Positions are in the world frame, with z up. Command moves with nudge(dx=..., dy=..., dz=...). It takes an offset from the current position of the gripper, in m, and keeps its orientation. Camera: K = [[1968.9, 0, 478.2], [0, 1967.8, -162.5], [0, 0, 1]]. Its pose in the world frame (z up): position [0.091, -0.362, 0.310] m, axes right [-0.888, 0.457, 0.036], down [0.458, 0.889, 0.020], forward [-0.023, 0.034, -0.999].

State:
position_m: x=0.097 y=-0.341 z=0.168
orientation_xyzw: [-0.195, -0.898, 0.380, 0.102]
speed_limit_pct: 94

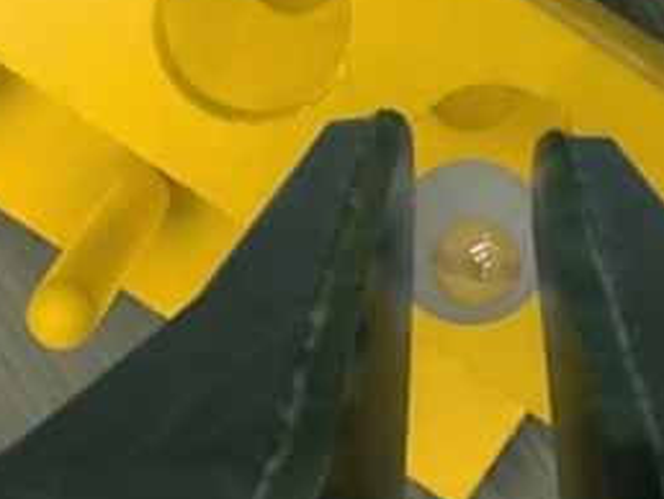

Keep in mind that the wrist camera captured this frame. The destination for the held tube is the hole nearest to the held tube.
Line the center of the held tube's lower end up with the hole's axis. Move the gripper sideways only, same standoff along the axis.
nudge(dx=-0.006, dy=-0.007, dz=0.000)
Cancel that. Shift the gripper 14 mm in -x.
nudge(dx=-0.014, dy=0.000, dz=0.000)
